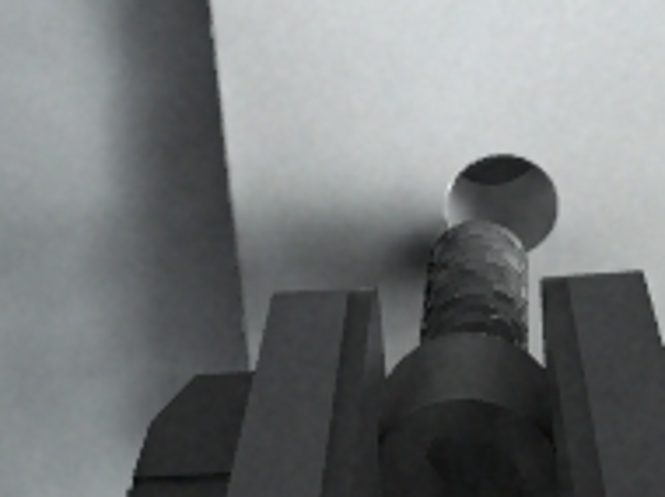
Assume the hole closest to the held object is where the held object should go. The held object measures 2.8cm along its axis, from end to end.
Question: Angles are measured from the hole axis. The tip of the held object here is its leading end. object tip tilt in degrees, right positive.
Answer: 4.2
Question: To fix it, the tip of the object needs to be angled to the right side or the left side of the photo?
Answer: It needs to be angled to the left side.
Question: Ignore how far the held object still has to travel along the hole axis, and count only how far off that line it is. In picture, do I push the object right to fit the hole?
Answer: Yes
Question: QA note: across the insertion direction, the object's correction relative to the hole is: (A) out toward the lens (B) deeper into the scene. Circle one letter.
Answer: A
